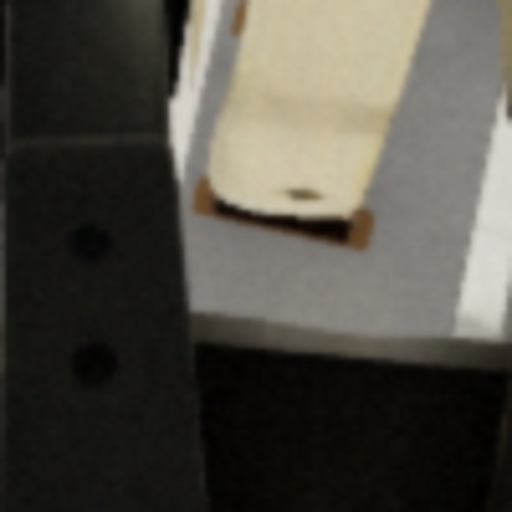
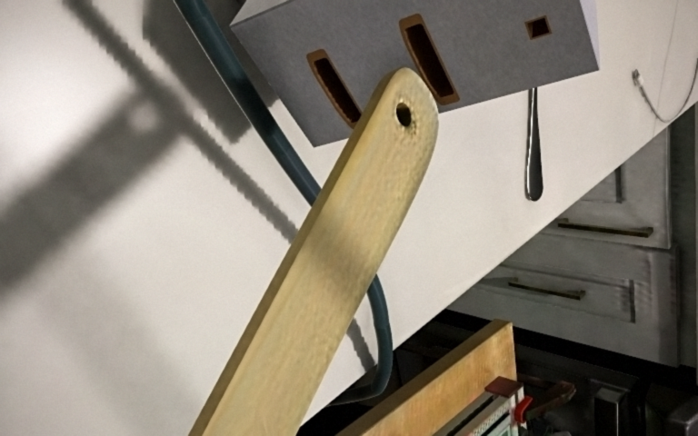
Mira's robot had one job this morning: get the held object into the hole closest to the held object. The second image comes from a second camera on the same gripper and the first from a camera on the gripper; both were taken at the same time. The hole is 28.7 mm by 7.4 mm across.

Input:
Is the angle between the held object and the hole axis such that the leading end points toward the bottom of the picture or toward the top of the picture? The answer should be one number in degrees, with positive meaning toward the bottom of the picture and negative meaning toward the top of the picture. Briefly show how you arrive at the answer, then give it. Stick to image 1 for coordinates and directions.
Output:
Leading end at (284, 200)
50 mm back along its center line: (297, 128)
If it were straight, that would be at (284, 177)
The difference has a component of 49.3 px toward the top of the picture
At about 6.17 px/mm, that's 49.3 / 6.17 = 8.0 mm
Its back end leans asin(8.0 / 50) = 9° that way, so its leading end points toward the bottom of the picture
Answer: 9

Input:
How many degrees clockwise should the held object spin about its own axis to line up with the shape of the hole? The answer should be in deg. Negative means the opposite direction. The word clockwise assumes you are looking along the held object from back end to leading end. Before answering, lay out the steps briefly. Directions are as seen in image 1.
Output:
Across its leading end, its midline runs from (246, 196) to (323, 204)
Matched to the hole, that would run from (246, 192) to (322, 208)
So it's rolled about 7° anticlockwise
Answer: 7

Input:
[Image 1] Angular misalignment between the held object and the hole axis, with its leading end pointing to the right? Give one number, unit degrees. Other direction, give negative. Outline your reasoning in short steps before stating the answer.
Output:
Leading end at (284, 200)
50 mm back along its center line: (297, 128)
If it were straight, that would be at (284, 177)
The difference has a component of 13.2 px to the right
At about 6.2 px/mm, that's 13.2 / 6.2 = 2.1 mm
Its back end leans asin(2.1 / 50) = 2° that way, so its leading end points to the left
Answer: -2
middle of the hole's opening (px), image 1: (283, 209)
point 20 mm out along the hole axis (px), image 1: (283, 201)
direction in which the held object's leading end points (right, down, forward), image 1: [0.00, 0.31, 0.95]
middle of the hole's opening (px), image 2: (428, 63)
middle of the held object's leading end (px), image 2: (420, 87)
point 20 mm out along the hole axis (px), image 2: (419, 99)
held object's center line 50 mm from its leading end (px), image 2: (363, 202)
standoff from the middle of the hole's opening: 13.6 mm
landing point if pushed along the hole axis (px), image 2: (426, 63)
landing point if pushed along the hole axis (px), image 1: (284, 205)

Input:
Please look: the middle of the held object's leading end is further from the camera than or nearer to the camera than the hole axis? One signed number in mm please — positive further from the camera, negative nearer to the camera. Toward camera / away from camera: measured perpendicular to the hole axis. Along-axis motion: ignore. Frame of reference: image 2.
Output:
0.4
